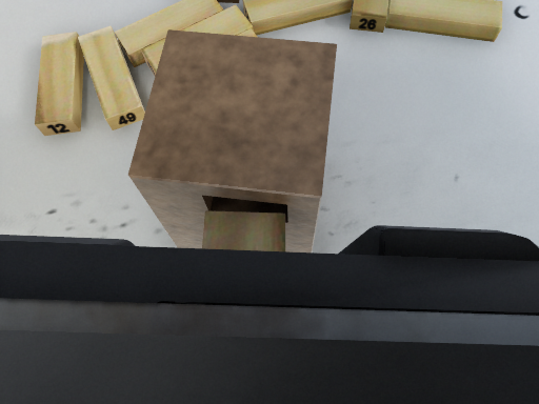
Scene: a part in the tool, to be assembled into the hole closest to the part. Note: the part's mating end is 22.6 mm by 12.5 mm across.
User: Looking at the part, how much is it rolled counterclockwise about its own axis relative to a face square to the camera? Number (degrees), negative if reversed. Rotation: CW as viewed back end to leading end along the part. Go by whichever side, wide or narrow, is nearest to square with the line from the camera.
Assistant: 1

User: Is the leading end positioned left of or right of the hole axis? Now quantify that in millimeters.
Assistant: right, 0.2 mm

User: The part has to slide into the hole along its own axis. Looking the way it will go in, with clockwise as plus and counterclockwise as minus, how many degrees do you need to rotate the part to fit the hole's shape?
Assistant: -4°

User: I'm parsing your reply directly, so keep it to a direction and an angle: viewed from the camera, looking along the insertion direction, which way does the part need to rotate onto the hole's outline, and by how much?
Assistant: counterclockwise 4°

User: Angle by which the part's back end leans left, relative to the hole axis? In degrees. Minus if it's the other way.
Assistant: -7

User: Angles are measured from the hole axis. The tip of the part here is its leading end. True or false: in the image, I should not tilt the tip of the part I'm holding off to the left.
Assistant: True

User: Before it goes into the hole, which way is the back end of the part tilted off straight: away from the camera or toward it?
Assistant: The back end is tilted 5° toward the camera.

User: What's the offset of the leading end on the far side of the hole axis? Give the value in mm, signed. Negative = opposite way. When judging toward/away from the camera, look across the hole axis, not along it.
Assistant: -0.1

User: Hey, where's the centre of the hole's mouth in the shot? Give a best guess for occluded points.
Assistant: [246, 209]

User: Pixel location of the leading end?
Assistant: [245, 220]

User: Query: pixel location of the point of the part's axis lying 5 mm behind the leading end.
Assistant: [245, 236]

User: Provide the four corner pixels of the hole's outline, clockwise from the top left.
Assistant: [201, 195], [288, 204], [287, 222], [209, 213]

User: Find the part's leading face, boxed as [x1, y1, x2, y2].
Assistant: [204, 210, 286, 230]

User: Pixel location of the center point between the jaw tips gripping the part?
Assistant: [240, 330]

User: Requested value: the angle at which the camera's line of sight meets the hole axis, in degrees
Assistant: 69°

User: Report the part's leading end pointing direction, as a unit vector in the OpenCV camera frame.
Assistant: [0.01, -0.89, 0.45]

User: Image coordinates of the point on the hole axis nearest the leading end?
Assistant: [244, 220]

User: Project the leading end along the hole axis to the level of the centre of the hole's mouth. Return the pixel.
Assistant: [247, 209]
